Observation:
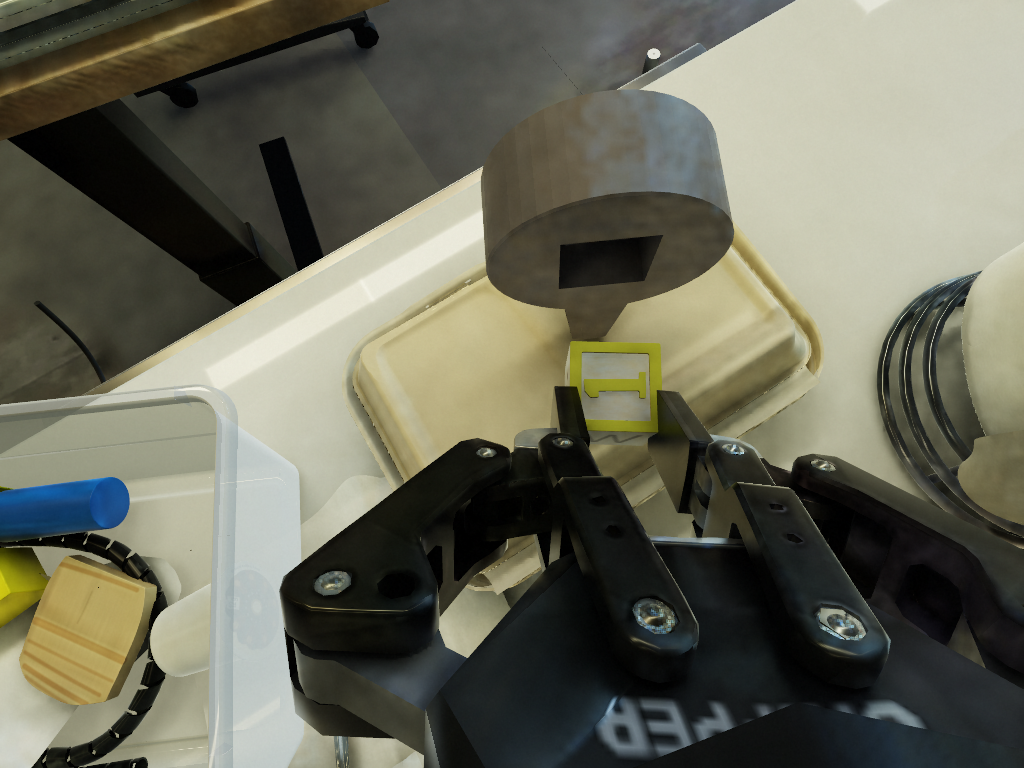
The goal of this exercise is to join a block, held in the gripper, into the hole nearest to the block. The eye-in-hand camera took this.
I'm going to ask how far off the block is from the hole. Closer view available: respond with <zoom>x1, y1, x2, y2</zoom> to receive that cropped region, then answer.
<zoom>420, 210, 780, 570</zoom>
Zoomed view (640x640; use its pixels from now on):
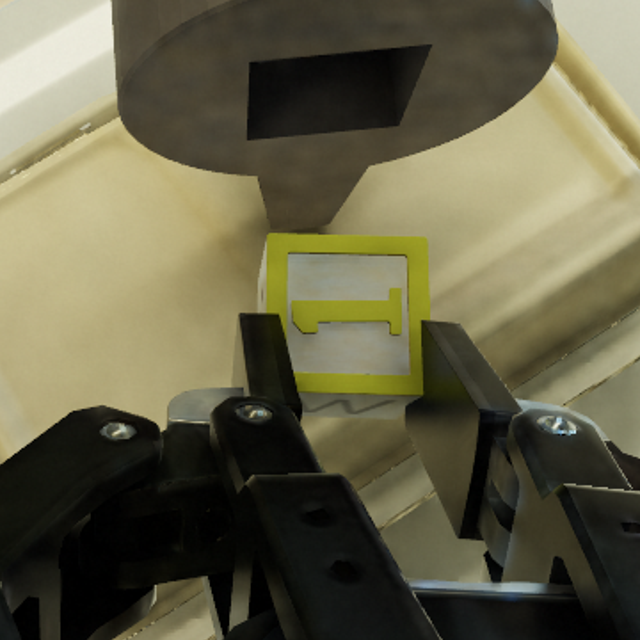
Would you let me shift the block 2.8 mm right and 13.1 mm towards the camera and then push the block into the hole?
No. Tilt the block's back end 6 degrees right, pivoting on its leading end. Then make that move, and guide it straight in.
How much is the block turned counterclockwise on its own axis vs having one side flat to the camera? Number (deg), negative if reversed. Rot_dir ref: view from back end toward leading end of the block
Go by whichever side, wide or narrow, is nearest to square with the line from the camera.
-8
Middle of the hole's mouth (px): [330, 96]
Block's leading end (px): [335, 260]
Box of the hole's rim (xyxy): [246, 44, 432, 140]
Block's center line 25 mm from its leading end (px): [336, 385]
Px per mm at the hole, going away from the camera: 2.3
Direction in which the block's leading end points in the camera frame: [0.04, -0.97, 0.25]
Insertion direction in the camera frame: [-0.07, -0.97, 0.24]
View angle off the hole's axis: 65 degrees
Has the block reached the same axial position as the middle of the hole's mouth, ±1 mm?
No
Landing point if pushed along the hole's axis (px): [319, 127]
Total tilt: 6 degrees
